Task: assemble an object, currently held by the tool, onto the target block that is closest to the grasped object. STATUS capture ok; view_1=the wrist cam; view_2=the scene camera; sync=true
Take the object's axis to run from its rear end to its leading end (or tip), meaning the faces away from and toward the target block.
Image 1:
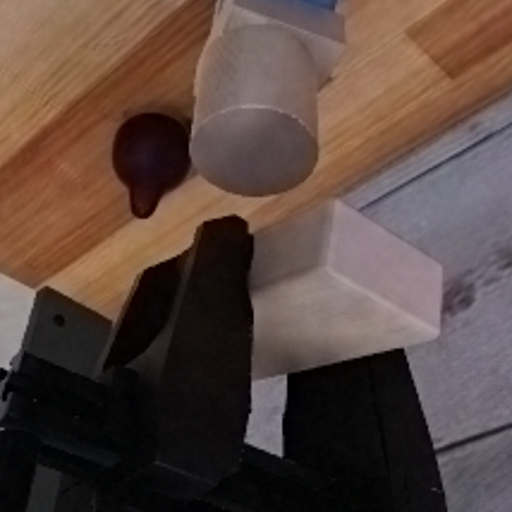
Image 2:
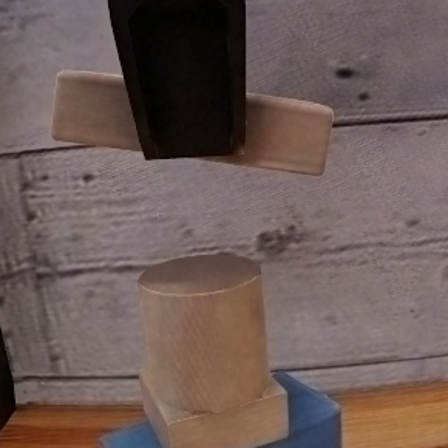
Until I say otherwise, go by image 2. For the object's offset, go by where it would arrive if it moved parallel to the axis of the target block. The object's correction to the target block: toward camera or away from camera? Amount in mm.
Toward camera, 8.7 mm.
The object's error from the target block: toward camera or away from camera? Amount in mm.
Away from camera, 8.7 mm.
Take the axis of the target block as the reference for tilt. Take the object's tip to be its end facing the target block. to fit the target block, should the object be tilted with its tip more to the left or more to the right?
right
